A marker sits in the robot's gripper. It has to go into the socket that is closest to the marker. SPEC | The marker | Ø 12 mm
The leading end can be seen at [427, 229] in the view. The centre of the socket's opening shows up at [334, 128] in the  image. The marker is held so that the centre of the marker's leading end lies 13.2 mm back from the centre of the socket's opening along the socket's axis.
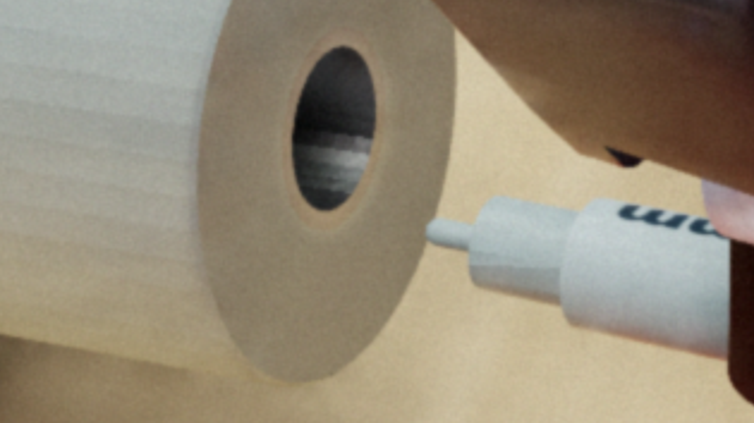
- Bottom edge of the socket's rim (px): [322, 211]
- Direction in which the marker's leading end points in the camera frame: [-0.86, -0.17, 0.48]
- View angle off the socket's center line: 60.9°
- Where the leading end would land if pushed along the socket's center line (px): [303, 209]
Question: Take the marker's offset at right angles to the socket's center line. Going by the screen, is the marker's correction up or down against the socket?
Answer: The correction is up on the screen.
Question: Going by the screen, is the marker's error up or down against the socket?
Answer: The error is down on the screen.
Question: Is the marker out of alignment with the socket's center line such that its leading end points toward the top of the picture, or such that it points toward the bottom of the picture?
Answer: Up
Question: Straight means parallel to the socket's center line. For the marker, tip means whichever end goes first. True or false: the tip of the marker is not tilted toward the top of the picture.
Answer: False
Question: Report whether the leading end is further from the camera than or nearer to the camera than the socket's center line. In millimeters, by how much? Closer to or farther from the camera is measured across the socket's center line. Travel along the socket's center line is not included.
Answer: Nearer, 3.7 mm
